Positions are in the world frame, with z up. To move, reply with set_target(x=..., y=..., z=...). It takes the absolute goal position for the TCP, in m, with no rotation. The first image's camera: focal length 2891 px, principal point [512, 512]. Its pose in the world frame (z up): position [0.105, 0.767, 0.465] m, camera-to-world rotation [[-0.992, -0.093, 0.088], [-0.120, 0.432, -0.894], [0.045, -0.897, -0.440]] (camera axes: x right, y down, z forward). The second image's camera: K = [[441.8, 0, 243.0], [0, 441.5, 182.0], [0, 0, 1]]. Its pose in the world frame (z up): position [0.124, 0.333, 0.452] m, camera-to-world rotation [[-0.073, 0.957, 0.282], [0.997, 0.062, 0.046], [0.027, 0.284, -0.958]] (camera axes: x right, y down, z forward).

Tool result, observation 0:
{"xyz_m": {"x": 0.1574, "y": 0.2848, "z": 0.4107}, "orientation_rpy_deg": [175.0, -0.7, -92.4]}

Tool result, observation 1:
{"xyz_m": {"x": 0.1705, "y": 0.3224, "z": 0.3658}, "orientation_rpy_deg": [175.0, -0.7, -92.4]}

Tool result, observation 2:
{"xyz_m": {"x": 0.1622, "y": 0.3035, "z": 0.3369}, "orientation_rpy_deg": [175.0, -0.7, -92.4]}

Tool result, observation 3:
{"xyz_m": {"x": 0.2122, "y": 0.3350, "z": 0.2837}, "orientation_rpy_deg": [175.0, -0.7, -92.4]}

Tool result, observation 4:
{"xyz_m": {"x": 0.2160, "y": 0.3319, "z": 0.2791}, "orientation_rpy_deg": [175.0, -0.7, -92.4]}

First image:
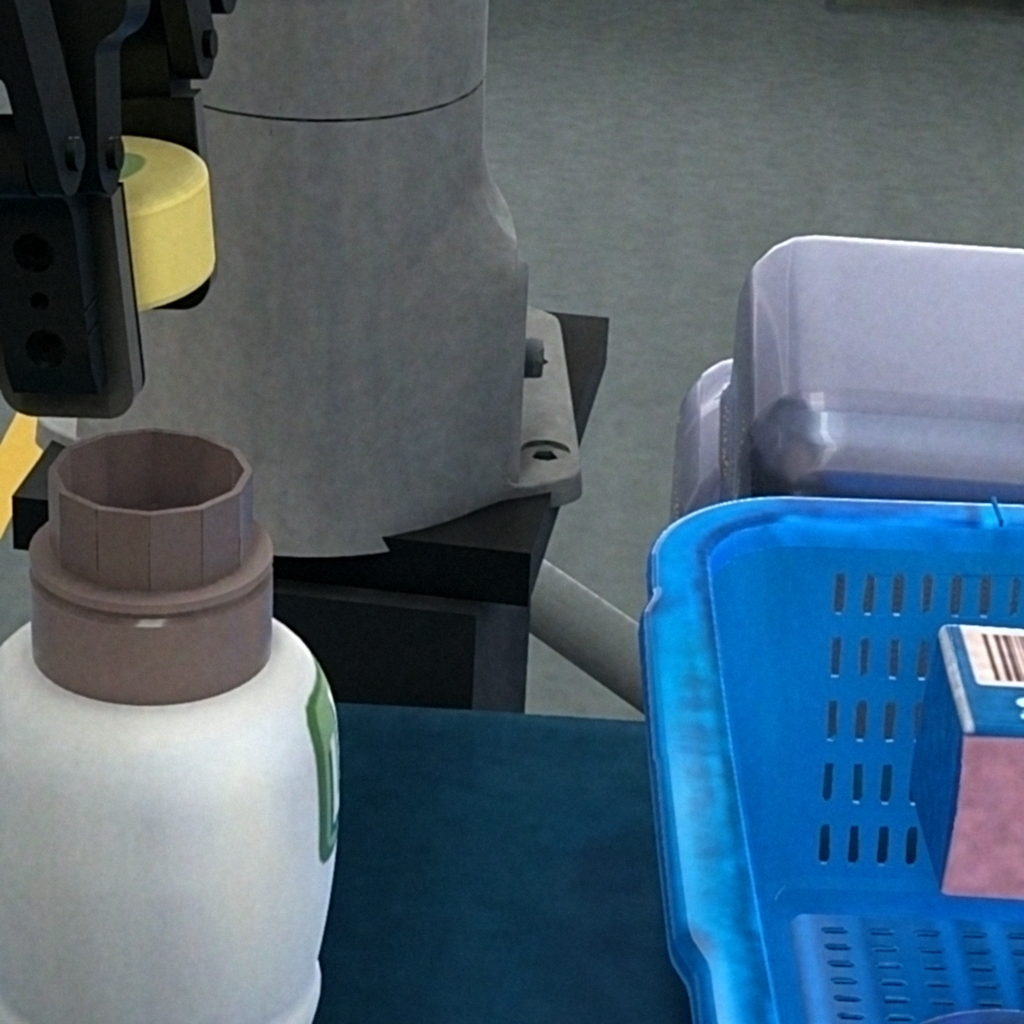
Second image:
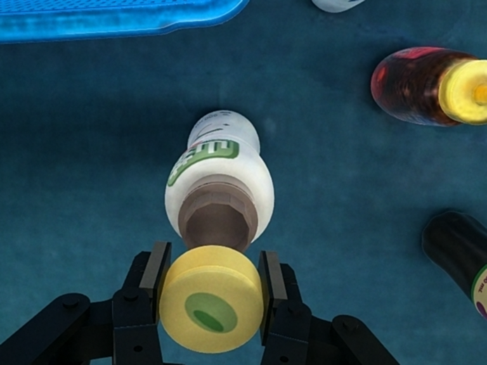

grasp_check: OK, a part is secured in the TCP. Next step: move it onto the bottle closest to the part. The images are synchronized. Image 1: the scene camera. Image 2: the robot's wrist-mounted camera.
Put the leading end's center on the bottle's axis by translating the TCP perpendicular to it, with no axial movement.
set_target(x=0.2067, y=0.3319, z=0.2791)

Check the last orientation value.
[175.0, -0.7, -92.4]
